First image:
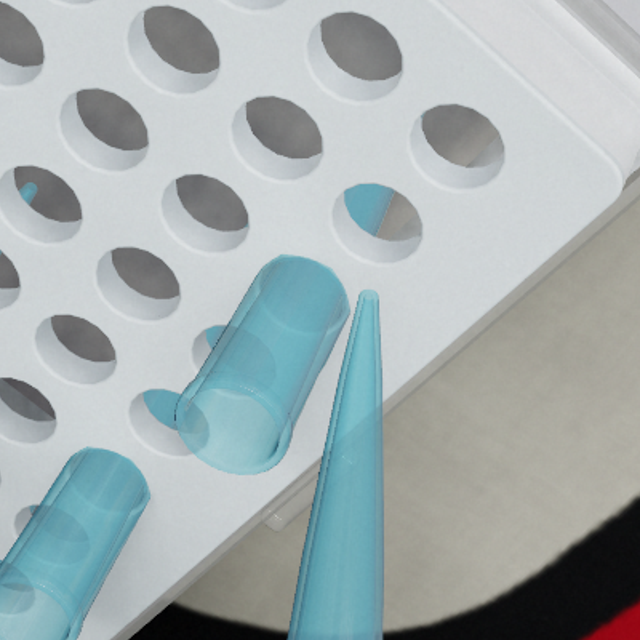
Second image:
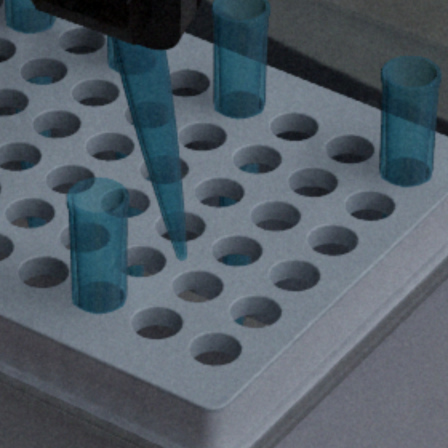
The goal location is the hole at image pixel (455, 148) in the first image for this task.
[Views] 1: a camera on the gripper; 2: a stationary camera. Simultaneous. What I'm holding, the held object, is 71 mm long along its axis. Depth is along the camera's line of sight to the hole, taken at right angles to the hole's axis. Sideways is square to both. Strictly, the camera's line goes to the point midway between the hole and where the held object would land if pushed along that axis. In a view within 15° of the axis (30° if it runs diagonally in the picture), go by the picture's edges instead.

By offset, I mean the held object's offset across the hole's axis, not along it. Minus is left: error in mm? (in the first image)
-1 mm
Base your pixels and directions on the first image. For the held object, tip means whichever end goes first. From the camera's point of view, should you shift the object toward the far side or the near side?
The near side
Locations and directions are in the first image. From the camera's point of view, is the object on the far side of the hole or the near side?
The far side
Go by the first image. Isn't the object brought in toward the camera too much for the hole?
No
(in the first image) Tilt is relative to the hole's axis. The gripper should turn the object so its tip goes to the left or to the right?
So the tip goes to the right.
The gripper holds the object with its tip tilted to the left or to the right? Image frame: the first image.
The tip is tilted to the left.
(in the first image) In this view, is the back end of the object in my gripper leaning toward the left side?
No
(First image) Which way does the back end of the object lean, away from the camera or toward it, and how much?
Away from the camera, 4 degrees.
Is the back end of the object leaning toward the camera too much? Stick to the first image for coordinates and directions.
No
